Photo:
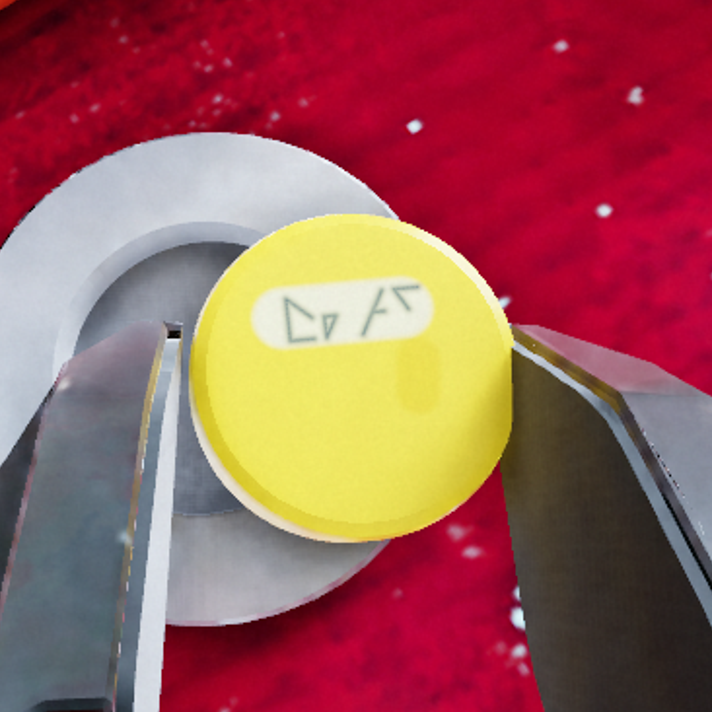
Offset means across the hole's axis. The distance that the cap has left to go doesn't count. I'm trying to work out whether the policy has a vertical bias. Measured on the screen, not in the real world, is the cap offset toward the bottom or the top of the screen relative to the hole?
Bottom
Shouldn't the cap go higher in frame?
Yes
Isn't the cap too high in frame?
No
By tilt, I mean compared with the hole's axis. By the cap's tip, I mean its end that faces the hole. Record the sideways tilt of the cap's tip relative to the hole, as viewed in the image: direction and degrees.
Left, 7°
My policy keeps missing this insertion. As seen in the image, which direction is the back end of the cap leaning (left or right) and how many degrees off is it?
Right, 7 degrees
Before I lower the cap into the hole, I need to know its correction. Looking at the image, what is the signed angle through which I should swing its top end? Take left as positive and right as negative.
7°
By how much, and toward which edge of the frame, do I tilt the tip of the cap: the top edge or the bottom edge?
3° toward the bottom edge
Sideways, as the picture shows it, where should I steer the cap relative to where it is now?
Further left
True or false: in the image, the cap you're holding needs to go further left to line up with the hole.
True
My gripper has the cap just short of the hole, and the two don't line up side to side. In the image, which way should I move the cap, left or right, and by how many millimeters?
Left, 15.1 mm
